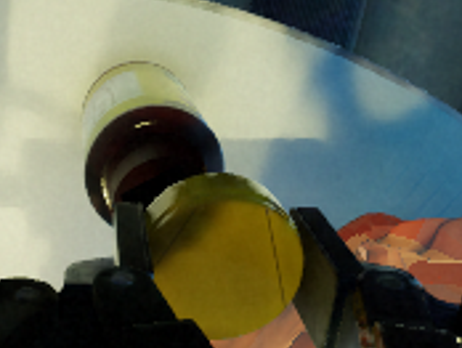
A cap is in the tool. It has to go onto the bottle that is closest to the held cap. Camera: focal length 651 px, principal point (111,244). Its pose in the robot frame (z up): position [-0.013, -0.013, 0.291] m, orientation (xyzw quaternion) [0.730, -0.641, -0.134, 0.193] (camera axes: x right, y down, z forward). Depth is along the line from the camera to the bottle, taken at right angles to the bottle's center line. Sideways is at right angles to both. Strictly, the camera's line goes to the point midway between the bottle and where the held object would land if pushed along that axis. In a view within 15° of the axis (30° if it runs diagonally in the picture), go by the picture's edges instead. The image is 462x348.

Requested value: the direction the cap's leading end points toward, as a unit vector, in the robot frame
[0.02, -0.01, -1.00]

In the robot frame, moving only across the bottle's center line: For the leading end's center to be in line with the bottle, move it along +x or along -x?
-x

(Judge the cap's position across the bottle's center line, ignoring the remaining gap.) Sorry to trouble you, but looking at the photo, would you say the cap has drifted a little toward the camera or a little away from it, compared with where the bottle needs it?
toward

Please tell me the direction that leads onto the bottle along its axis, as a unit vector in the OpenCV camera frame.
[-0.05, -0.45, 0.89]

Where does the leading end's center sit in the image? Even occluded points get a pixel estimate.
(211,244)

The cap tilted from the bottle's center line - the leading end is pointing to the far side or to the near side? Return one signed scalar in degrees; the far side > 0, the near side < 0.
-1

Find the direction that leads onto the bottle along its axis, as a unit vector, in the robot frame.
[0.00, 0.00, -1.00]

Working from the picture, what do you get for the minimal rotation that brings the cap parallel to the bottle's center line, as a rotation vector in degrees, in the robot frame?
[0, 1, 0]

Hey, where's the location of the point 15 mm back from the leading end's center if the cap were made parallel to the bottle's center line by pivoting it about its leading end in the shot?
(223,272)

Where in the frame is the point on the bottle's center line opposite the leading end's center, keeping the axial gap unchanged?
(181,262)

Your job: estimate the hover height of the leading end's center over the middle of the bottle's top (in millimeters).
36.4 mm

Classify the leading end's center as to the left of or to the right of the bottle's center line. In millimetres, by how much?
right, 8.9 mm

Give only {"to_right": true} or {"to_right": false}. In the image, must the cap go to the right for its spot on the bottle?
{"to_right": false}
